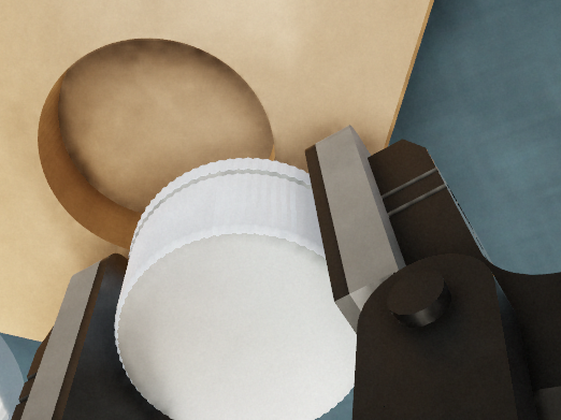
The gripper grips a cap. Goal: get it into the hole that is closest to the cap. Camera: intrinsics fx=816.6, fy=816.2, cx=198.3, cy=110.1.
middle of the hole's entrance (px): [154, 152]
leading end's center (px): [246, 259]
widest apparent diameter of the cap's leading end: 231 px
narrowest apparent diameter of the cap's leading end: 195 px
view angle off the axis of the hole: 27 degrees

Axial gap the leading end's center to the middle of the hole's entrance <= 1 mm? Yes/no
no
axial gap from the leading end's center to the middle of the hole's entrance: 6 mm
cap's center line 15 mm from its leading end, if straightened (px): [239, 326]
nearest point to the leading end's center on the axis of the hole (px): [147, 170]

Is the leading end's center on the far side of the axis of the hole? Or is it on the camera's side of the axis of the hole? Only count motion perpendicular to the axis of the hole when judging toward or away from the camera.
far side
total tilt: 4 degrees
